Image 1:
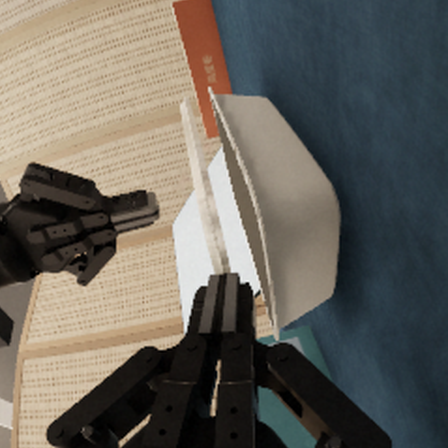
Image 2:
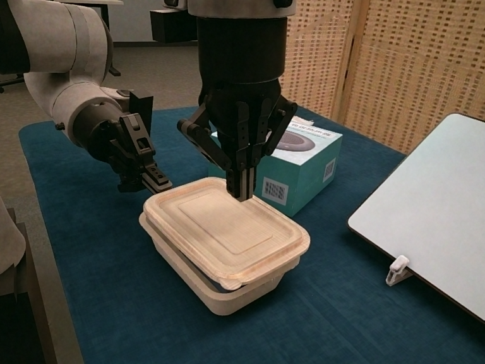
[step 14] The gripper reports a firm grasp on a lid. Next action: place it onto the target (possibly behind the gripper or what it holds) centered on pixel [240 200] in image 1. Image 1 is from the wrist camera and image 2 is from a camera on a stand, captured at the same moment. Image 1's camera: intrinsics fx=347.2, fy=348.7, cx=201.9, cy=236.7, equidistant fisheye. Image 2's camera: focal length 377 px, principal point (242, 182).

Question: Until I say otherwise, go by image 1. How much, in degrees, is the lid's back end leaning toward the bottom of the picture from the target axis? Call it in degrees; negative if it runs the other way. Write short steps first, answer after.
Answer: Leading end at (215, 207)
10 mm back along its center line: (202, 210)
If it were straight, that would be at (202, 210)
The difference has a component of 0.2 px toward the top of the picture
At about 1.36 px/mm, that's 0.2 / 1.36 = 0.1 mm
Its back end leans asin(0.1 / 10) = 1° that way, so its leading end points toward the bottom of the picture
Answer: -1

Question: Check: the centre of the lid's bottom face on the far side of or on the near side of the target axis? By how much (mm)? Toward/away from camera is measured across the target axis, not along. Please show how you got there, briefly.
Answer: Image 1: leading end at (215, 207), target at (240, 200)
Image 2: leading end at (223, 222), target at (216, 234)
Let g be the gap along the axis, d the offset away from image 1's camera, and s the offset downward in image 1
s ≈ 0.3 mm
In image 1 it looks 19.2 mm out along the axis: 1.0 g + 0.06 d = 19.2
In image 2 it looks 7.0 mm across the axis (right is positive): 0.97 d + 0.25 s = 7.0
Solving: g = 18.8 mm, d = 7.1 mm
Answer: 7.1 mm to the far side

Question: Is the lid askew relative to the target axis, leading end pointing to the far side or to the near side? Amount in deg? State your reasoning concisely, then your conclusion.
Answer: If it were straight, the lid would be seen about 91° from end-on
It's seen about 90° from end-on
Its back end leans 91 - 90 = 1° to the near side, so its leading end points to the far side
Answer: 1 degree to the far side
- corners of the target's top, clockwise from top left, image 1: (205, 77), (260, 212), (278, 356), (232, 195)
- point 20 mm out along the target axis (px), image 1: (213, 207)
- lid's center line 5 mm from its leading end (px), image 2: (223, 218)
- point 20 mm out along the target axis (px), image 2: (217, 220)
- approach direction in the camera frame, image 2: [-0.08, 0.88, 0.47]
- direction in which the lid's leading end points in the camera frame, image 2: [-0.05, 0.88, 0.48]
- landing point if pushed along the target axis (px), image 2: (222, 235)
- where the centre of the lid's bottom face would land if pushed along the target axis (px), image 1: (240, 201)
